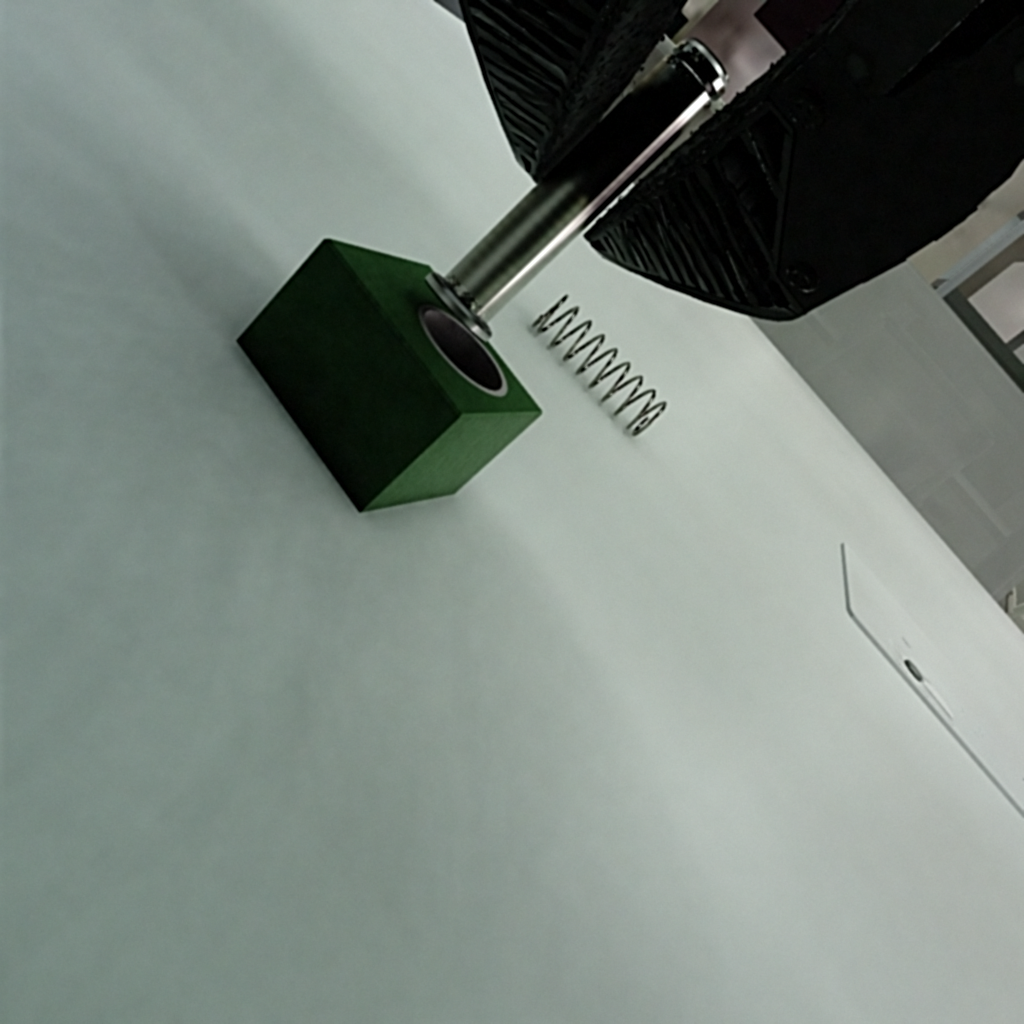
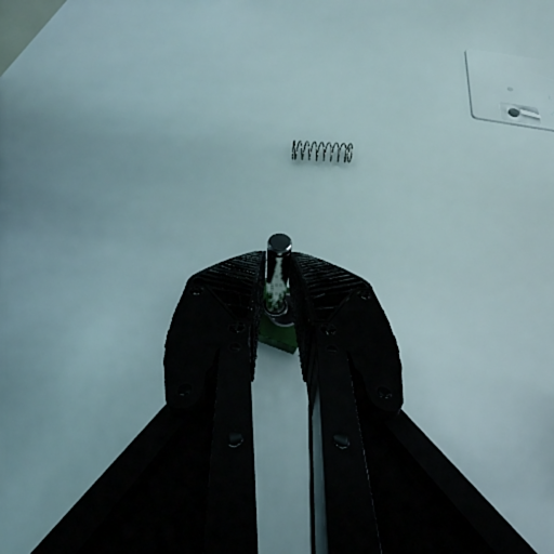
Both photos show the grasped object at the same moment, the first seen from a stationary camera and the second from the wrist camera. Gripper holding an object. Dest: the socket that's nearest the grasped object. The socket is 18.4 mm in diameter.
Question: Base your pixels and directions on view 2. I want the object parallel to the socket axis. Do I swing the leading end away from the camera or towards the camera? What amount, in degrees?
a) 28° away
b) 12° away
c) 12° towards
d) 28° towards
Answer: b

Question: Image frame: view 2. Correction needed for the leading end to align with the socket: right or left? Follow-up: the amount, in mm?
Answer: right, 5.8 mm

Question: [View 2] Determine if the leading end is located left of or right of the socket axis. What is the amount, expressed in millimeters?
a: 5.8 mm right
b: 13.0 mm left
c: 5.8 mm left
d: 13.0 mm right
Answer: c
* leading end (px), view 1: [454, 311]
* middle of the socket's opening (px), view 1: [464, 350]
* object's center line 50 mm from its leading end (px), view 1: [674, 95]
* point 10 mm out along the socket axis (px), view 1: [503, 310]
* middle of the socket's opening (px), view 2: [284, 309]
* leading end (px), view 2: [275, 307]
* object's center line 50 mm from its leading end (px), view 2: [279, 252]
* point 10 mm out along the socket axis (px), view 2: [285, 304]
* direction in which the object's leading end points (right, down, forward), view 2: [-0.04, 0.57, 0.82]
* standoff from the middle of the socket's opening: 3.5 mm
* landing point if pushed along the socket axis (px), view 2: [274, 308]
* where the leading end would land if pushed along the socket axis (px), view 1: [440, 325]
